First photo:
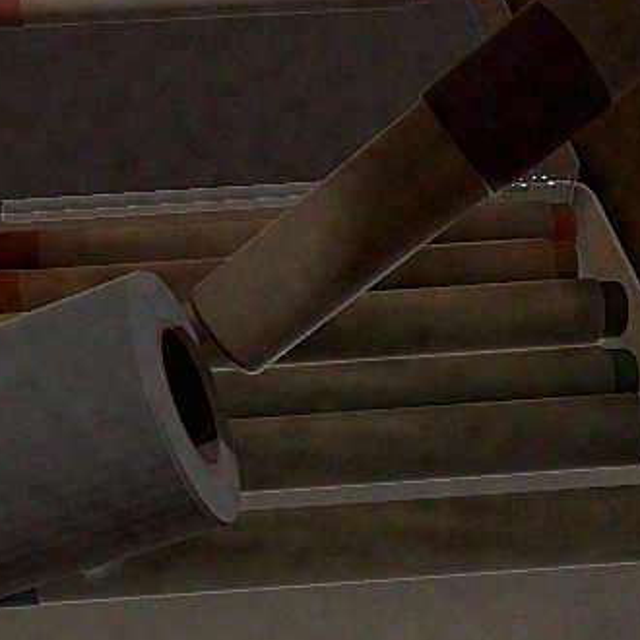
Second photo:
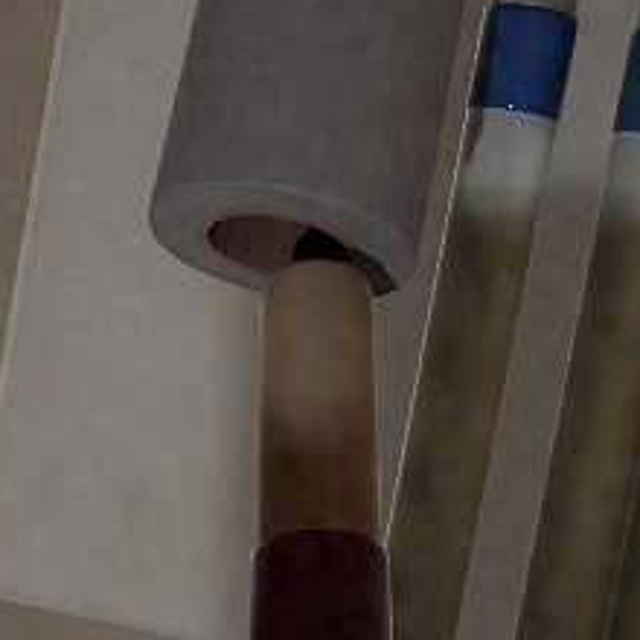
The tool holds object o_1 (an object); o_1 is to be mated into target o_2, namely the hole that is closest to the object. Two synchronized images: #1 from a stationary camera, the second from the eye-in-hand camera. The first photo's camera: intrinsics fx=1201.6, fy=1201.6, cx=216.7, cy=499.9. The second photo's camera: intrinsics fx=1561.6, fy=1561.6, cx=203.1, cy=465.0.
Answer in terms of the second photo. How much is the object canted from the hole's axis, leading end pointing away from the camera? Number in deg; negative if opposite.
16
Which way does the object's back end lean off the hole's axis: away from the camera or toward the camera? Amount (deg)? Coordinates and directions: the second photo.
16° toward
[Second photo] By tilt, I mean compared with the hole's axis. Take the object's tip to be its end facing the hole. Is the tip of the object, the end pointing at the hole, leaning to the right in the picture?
No
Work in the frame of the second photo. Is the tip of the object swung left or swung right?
It's swung left.
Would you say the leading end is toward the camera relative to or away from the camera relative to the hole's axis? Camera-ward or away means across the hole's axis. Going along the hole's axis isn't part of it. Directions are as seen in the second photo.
toward
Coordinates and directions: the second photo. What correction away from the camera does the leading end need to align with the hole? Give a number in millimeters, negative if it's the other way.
2.5
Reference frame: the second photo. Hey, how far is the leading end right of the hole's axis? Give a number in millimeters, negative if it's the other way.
3.9
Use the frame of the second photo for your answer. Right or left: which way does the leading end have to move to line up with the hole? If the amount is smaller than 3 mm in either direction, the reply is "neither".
left
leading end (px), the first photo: [219, 336]
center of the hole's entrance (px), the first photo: [191, 396]
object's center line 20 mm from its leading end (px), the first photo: [396, 194]
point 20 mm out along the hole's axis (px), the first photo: [401, 323]
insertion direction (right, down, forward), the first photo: [-0.92, 0.30, 0.24]
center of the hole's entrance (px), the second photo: [279, 248]
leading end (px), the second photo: [316, 288]
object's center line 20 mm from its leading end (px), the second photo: [318, 488]
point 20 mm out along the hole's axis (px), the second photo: [234, 460]
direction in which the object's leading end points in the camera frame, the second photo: [0.03, -0.87, 0.50]
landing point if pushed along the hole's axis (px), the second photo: [324, 246]
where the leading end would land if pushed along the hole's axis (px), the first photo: [179, 350]
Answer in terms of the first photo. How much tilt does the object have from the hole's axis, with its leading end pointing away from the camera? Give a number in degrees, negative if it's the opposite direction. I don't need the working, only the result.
1
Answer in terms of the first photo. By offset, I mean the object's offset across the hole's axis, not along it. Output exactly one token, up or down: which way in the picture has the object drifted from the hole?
up
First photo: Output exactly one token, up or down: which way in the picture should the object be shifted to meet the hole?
down
